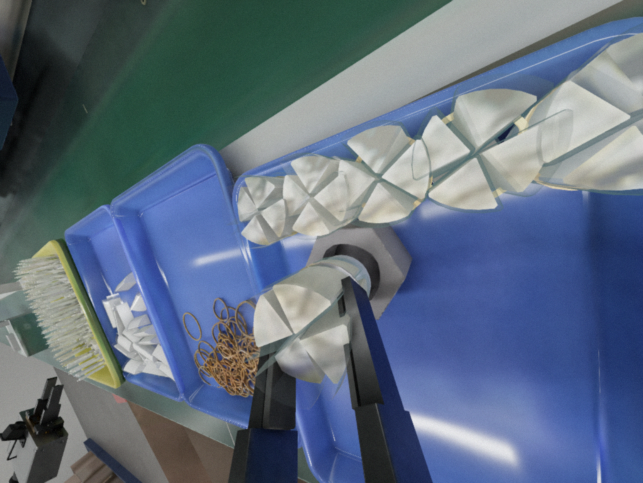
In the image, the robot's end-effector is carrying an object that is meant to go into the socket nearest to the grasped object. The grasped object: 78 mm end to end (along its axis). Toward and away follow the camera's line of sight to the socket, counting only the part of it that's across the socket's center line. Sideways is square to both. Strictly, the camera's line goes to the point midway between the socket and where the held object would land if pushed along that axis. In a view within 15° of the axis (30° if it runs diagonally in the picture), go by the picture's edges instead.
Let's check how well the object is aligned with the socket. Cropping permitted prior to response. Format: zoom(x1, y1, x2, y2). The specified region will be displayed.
zoom(210, 230, 410, 430)
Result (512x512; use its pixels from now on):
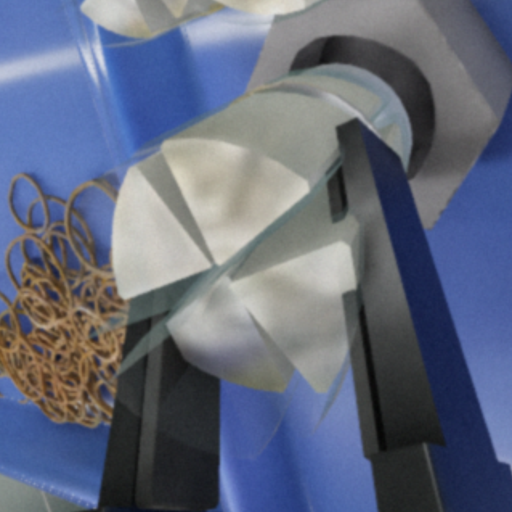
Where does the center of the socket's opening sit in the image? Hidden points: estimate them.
(354, 113)
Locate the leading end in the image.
(341, 132)
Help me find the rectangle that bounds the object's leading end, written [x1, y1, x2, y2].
[276, 62, 412, 199]
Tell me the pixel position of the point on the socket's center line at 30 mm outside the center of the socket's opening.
(305, 163)
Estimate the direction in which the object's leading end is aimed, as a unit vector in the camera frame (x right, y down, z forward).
[0.34, -0.13, 0.93]
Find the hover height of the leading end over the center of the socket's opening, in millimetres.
5
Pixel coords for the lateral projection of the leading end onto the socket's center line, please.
(347, 120)
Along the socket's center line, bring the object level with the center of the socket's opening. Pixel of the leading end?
(348, 124)
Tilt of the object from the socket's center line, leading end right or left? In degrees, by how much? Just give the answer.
1° left
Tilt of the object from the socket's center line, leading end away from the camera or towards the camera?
away
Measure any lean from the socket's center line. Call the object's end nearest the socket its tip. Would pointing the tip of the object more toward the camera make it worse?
No
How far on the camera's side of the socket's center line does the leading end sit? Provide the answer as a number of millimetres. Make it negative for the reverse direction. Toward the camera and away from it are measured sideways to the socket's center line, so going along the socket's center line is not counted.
-4
